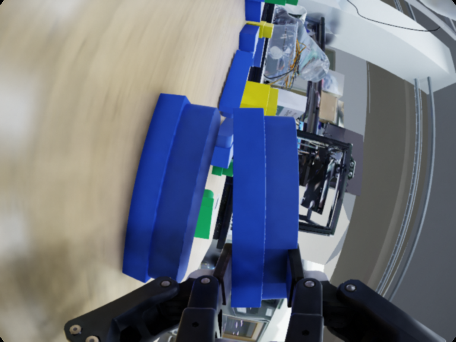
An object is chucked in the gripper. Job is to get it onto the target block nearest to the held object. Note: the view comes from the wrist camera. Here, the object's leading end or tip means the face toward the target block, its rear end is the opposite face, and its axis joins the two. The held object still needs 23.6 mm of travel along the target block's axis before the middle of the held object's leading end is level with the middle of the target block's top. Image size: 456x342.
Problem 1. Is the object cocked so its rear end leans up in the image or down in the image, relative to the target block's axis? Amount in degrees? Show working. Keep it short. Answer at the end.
Leading end at x=233, y=209
30 mm back along its center line: x=279, y=209
If it were straight, that would be at x=277, y=219
The difference has a component of 10.0 px up in the image
At about 1.52 px/mm, that's 10.0 / 1.52 = 6.6 mm
Its rear end leans asin(6.6 / 30) = 13° that way, so its leading end points down in the image
=> up, 13 degrees

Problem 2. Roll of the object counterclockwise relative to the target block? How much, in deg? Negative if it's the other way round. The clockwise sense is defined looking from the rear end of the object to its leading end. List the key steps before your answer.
Across its leading end, its midline runs from x=231, y=296 to x=234, y=116
Matched to the target block, that would run from x=232, y=295 to x=234, y=115
So it's rolled about 2° clockwise
=> -2

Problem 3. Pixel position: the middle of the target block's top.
x=197, y=201

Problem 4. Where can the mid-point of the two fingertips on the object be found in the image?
x=260, y=257

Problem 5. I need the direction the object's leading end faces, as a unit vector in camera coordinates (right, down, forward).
[-1.00, 0.00, 0.07]

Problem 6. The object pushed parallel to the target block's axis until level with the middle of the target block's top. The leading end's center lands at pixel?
x=198, y=201
